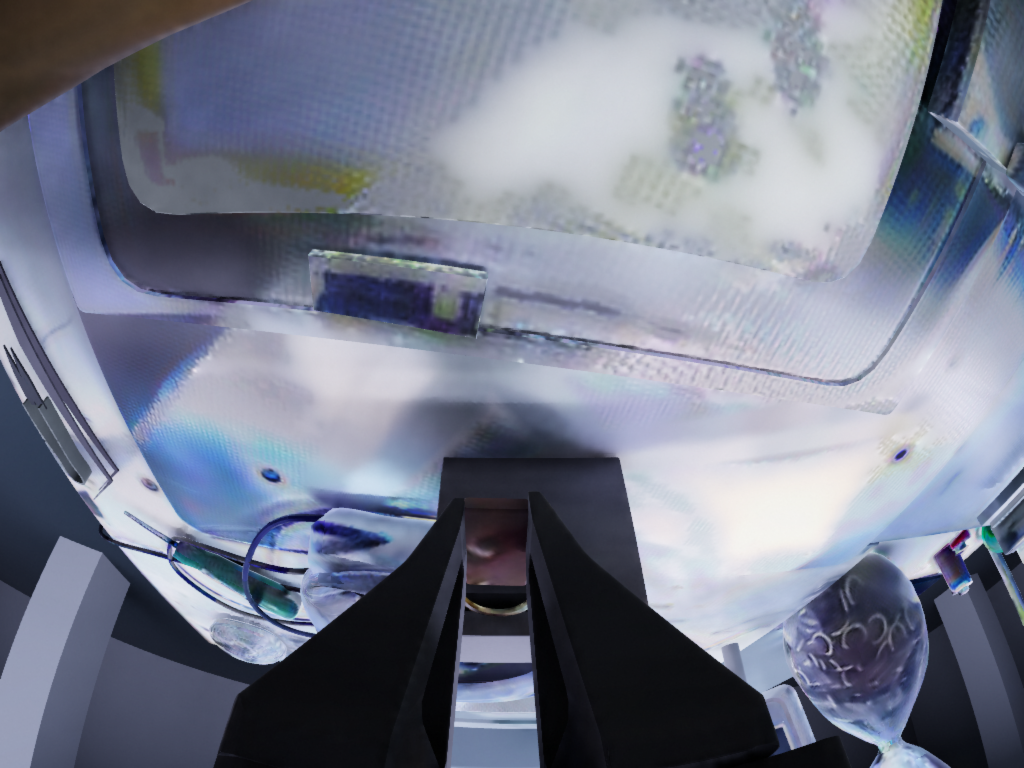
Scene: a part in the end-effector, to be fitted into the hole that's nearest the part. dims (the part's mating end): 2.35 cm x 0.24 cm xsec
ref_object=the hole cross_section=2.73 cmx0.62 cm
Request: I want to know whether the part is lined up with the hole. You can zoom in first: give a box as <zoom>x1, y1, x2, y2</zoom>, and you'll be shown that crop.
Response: <zoom>400, 440, 610, 650</zoom>
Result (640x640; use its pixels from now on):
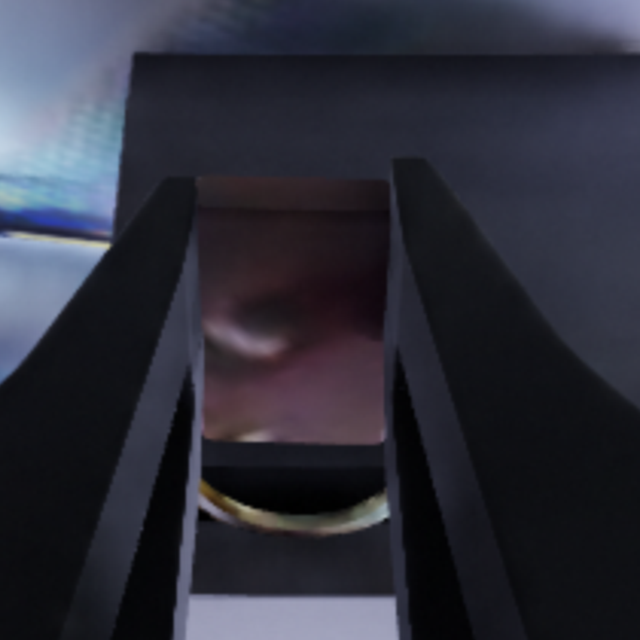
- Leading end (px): (296, 533)
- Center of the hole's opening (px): (294, 494)
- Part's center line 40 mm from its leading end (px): (293, 254)
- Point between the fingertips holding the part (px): (293, 227)
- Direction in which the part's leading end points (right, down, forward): [-0.02, 0.88, 0.48]
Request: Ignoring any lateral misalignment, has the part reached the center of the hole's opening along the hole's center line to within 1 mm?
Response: Yes
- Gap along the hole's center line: 0.3 mm
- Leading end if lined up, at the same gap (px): (294, 493)
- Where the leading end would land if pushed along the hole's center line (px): (296, 534)
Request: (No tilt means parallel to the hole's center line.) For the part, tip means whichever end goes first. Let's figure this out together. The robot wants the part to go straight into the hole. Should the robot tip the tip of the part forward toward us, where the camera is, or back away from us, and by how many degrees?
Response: Back away from us, 12 degrees.
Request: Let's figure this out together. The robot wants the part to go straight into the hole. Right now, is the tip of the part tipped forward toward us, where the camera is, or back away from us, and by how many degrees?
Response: Forward toward us, 12 degrees.
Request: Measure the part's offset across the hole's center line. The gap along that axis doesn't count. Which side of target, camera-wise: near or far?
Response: Near.
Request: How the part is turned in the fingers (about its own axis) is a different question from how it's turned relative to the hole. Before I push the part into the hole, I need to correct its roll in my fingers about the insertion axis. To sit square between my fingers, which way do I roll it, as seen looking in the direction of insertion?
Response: Counterclockwise
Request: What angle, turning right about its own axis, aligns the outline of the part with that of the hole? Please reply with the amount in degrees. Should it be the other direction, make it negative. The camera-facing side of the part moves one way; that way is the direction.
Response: +2
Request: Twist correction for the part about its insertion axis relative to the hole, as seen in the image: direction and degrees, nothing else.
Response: counterclockwise 2°
